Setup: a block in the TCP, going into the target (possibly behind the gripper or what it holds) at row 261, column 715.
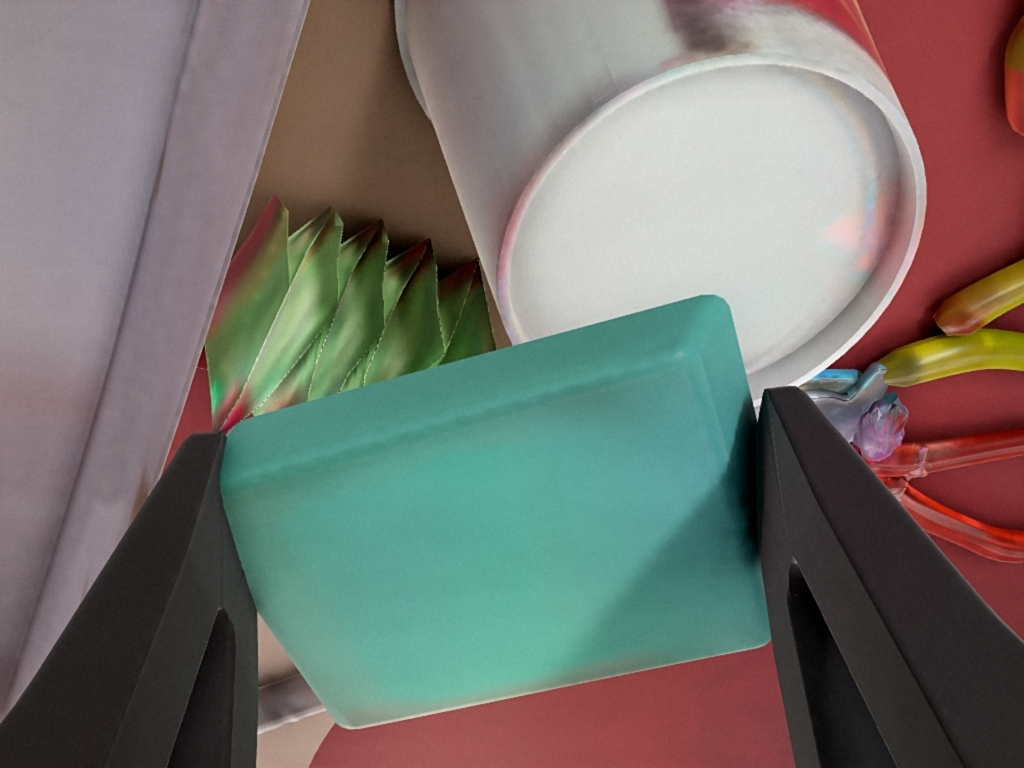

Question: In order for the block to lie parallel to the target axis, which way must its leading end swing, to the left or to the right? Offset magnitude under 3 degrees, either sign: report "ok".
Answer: Left
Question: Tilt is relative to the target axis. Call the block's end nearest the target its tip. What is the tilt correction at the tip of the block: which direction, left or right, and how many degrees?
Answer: Left, 5.9°
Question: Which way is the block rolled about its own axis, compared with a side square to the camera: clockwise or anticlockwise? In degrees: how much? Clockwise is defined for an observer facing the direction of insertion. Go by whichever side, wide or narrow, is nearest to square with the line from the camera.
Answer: Anticlockwise, 13.4 degrees
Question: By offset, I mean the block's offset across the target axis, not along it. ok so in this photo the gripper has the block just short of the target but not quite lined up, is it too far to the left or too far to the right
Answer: too far to the left
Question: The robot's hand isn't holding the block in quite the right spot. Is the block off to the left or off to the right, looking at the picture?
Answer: It's off to the left.
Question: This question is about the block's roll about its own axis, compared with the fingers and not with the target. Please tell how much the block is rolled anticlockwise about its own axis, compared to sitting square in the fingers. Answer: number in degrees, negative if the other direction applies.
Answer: 14.0
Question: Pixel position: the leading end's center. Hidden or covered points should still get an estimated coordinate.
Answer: [528, 504]
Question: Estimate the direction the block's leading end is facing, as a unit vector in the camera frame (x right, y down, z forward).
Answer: [-0.05, -0.66, 0.75]
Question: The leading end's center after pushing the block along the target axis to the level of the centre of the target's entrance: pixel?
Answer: [479, 290]
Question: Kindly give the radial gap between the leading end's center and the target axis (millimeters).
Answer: 29 mm
